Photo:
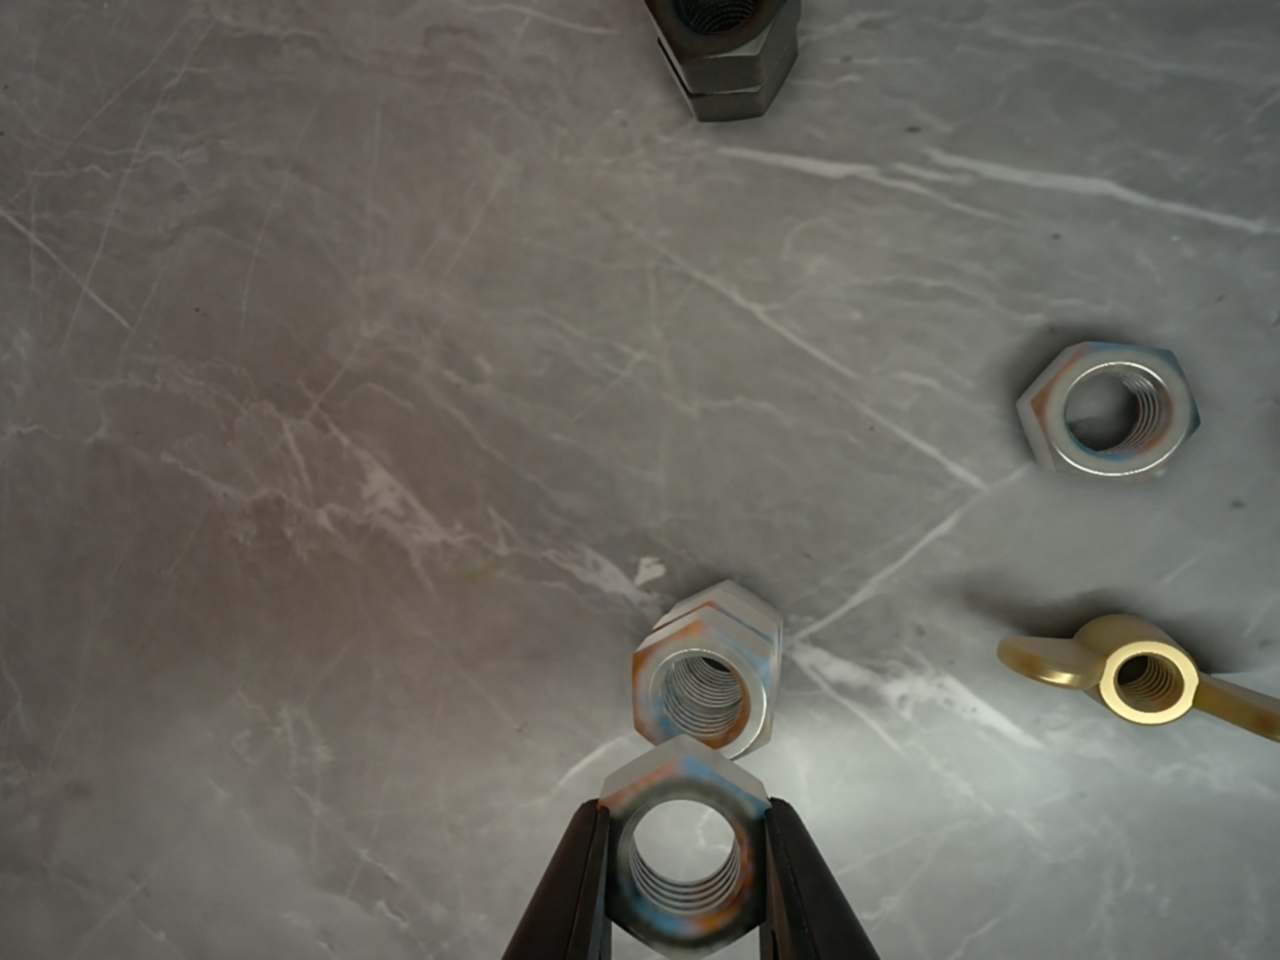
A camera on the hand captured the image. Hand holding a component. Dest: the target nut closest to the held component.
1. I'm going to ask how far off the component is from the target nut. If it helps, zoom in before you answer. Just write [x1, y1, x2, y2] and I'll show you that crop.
[510, 540, 930, 960]
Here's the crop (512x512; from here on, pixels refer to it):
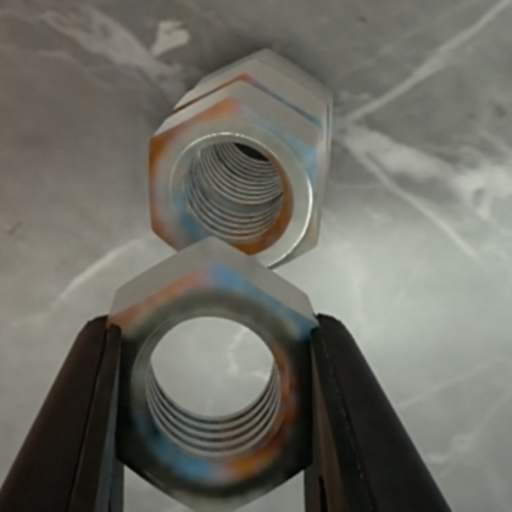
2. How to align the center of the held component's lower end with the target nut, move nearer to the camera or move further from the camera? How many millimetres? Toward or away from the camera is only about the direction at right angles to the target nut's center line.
11.4 mm nearer
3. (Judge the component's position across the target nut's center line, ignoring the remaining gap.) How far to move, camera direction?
11.4 mm toward the camera.
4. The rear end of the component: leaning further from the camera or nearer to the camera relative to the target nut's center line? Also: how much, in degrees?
14° nearer
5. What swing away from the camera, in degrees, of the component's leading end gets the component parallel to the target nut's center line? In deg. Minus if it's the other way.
-14
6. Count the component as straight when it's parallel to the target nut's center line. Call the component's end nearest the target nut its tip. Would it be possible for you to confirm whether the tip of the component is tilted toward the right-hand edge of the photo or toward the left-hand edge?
It is tilted toward the left-hand edge.
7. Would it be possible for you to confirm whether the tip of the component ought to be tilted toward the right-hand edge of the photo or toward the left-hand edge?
It ought to be tilted toward the right-hand edge.
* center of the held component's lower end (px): (211, 346)
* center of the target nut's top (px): (228, 196)
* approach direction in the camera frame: [0.26, -0.08, 0.96]
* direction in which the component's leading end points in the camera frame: [0.05, 0.10, 0.99]
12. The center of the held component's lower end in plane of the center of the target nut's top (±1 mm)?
no
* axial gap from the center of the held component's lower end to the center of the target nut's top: 15.3 mm
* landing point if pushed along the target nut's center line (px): (232, 284)
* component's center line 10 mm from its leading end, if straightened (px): (193, 398)
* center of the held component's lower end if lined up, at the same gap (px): (205, 246)
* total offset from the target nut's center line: 12.4 mm
